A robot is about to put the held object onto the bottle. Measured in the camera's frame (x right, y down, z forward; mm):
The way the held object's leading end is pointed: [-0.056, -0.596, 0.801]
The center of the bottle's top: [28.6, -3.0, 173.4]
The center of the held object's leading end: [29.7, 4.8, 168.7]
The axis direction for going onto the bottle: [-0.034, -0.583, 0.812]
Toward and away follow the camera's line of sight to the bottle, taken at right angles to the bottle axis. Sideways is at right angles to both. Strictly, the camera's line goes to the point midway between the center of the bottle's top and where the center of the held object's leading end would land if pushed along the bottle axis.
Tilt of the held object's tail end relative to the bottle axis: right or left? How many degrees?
right, 1°
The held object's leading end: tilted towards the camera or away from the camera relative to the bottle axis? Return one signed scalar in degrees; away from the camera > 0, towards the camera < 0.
-1
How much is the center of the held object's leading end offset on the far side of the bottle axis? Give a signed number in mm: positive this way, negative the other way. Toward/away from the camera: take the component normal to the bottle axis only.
3.6
